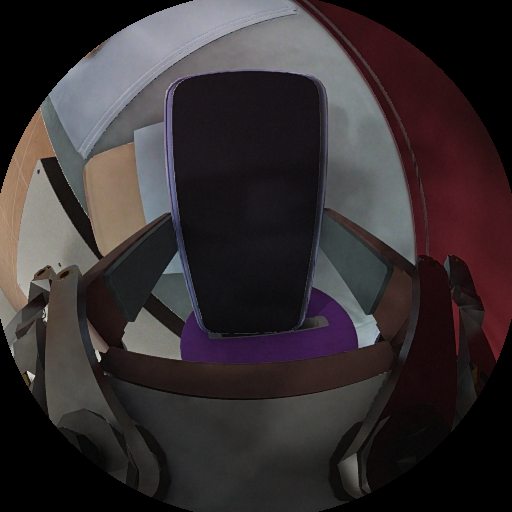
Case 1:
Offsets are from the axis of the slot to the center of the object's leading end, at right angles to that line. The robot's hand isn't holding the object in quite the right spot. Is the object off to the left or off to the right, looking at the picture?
It's off to the left.

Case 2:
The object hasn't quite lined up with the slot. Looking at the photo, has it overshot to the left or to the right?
It has overshot to the left.

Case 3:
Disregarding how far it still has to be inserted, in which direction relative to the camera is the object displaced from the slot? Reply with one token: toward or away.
toward

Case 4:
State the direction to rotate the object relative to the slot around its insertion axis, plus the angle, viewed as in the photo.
counterclockwise, 3.2°
